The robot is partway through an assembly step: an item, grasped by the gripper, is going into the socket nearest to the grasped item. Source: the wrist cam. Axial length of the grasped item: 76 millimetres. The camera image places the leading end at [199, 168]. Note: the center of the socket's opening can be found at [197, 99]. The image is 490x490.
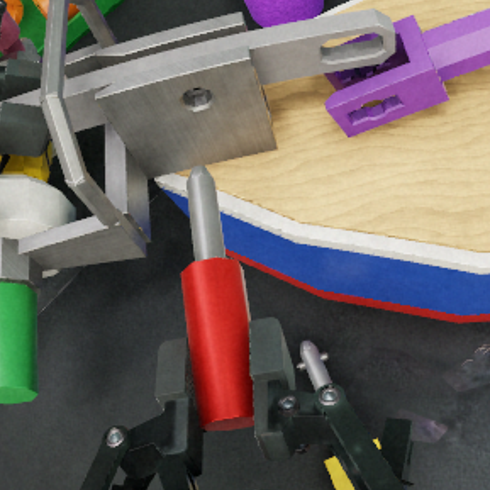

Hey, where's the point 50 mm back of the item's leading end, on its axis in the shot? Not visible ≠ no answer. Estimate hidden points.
[219, 327]

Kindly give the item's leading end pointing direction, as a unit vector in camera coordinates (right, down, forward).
[-0.14, -0.95, 0.27]

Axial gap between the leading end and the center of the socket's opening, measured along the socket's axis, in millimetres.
28.9 mm

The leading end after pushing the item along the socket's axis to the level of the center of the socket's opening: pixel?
[191, 95]

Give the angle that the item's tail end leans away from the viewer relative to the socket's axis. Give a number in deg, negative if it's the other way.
1

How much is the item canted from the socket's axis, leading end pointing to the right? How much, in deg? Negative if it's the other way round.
-1

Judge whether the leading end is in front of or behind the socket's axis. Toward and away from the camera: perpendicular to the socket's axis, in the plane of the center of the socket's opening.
In front

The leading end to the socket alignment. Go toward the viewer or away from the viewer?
Away
